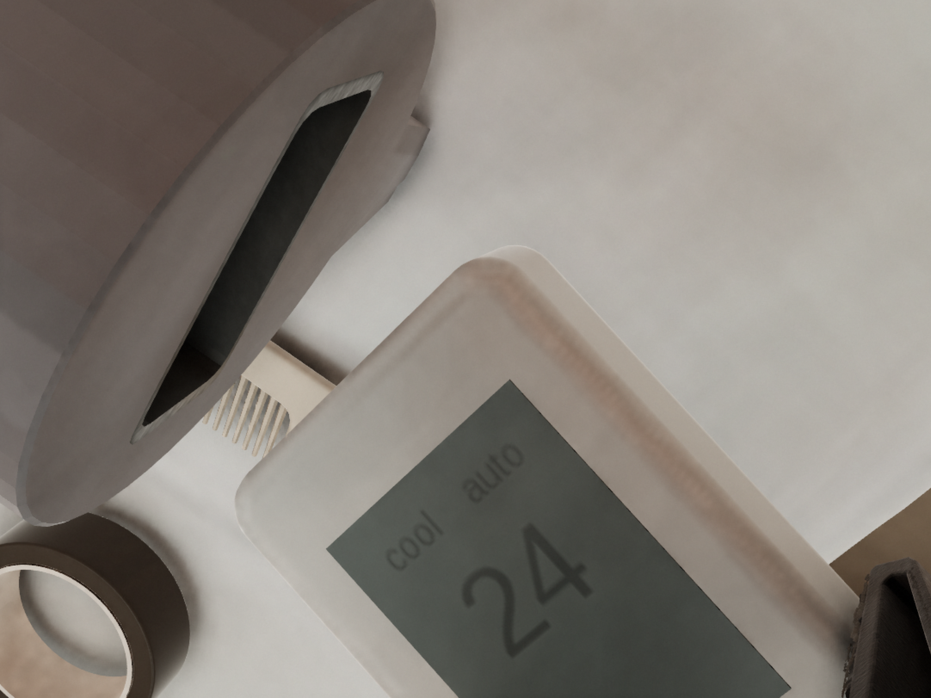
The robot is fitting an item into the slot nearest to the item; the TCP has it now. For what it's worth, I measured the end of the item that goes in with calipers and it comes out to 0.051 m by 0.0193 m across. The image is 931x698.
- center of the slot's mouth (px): [256, 260]
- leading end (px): [367, 363]
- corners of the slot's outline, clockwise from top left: [305, 112], [377, 86], [218, 372], [134, 435]
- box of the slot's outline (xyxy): [134, 86, 377, 435]
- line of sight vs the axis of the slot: 76 degrees
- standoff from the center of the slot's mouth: 23.3 mm
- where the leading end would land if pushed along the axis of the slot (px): [220, 261]
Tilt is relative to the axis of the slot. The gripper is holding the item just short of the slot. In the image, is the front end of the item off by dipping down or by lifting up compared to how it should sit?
up
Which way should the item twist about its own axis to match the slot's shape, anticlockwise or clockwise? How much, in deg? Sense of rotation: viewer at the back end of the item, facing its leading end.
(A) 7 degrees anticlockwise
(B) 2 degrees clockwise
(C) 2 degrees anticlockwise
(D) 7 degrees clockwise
A
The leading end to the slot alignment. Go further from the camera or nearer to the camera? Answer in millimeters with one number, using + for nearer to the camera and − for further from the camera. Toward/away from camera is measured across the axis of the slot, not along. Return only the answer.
-14.9
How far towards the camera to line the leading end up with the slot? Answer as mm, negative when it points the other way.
-14.9
